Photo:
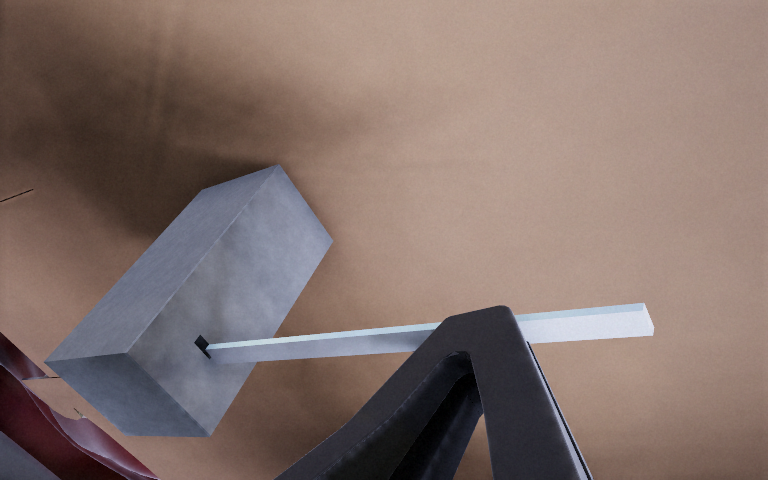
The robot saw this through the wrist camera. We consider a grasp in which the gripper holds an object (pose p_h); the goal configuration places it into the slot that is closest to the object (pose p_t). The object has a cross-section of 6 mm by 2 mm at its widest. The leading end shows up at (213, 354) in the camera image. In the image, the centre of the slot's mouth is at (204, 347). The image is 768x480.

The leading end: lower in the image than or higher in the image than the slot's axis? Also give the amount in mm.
2 mm lower
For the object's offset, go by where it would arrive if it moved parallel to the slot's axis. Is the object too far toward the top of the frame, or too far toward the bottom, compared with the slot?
Too far toward the bottom
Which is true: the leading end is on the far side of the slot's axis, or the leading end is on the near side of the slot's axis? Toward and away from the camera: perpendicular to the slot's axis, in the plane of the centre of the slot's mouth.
Far side
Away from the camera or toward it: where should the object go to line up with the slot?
Toward it
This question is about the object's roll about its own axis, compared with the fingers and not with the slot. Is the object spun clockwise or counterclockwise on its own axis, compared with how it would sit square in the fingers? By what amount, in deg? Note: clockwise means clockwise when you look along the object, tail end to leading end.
1° clockwise
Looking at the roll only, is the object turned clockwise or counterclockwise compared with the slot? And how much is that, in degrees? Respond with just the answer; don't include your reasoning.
3° clockwise
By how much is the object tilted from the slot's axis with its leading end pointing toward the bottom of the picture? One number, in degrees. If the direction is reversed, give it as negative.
-1
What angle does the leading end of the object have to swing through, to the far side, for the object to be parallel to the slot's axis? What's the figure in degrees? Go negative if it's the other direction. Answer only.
-1
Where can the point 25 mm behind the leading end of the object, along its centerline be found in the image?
(273, 349)
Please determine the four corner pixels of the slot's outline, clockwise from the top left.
(200, 334), (215, 351), (209, 359), (193, 342)
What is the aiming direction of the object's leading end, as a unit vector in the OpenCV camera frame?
[-0.79, 0.16, 0.59]
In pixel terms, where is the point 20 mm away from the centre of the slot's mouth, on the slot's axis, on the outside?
(252, 341)
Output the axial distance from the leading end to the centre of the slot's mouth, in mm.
0
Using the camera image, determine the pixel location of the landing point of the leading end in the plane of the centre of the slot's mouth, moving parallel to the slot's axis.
(212, 354)
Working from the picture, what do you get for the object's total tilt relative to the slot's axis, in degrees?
1
